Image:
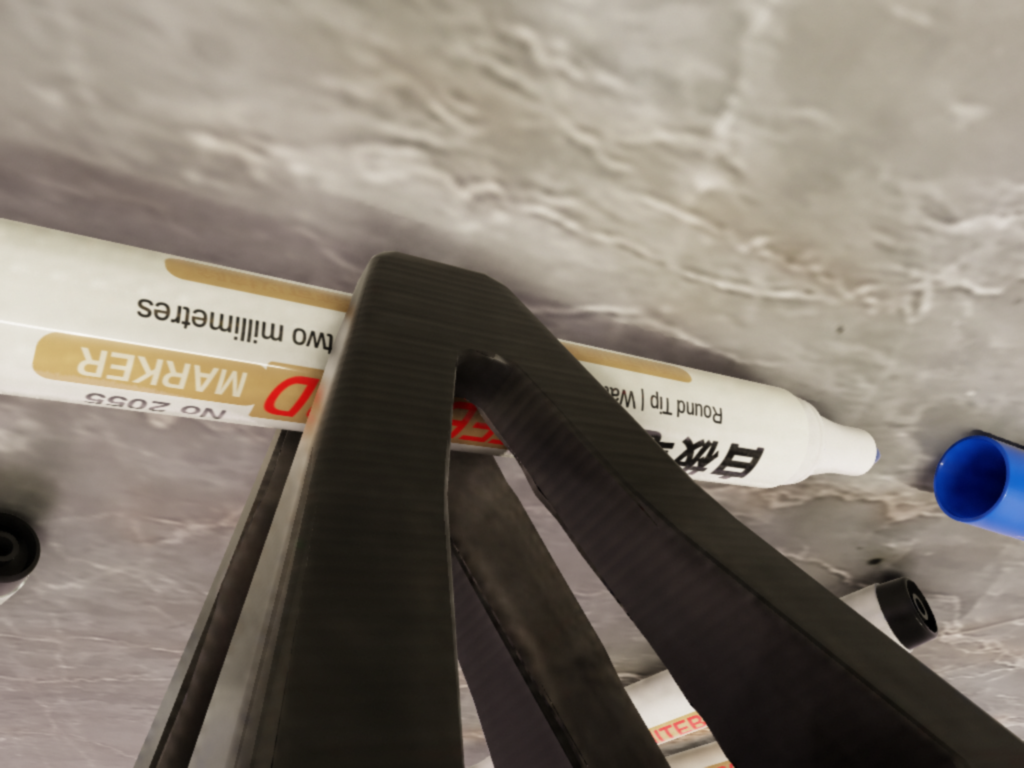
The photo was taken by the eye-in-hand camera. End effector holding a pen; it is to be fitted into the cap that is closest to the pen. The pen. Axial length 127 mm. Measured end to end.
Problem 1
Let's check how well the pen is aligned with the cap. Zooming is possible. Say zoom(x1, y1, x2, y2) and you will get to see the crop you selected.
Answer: zoom(644, 280, 1024, 660)
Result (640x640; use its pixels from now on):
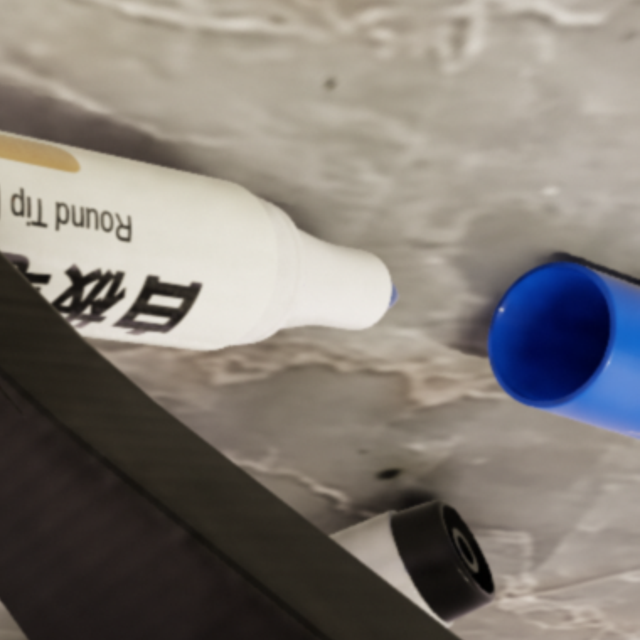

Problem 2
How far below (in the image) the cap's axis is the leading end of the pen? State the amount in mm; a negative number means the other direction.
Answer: 1.2

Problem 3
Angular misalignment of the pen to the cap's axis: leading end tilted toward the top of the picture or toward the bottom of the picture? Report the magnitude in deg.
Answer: 5° up

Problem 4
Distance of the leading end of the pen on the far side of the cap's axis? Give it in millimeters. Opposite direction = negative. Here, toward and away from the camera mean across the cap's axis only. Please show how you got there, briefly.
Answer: Leading end at (392, 296), cap at (548, 333)
Gap along the axis ≈ 20.3 mm
Pushed straight in, it lands at (557, 350)
Its miss has a component of 14.5 px to the near side
Scale that way ≈ 8.99 px/mm
Offset = 14.5 / 8.99 = 1.6 mm
So: -1.6

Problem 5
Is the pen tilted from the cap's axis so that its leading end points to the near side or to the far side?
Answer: Far side

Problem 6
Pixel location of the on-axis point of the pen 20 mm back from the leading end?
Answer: (240, 270)

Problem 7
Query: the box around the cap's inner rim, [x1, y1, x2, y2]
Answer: [494, 270, 607, 398]

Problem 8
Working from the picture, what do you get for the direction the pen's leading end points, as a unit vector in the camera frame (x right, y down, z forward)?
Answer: [0.83, 0.15, 0.53]

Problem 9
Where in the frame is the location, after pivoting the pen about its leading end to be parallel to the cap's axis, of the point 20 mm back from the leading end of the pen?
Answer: (211, 236)

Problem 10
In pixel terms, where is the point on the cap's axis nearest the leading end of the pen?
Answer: (384, 279)
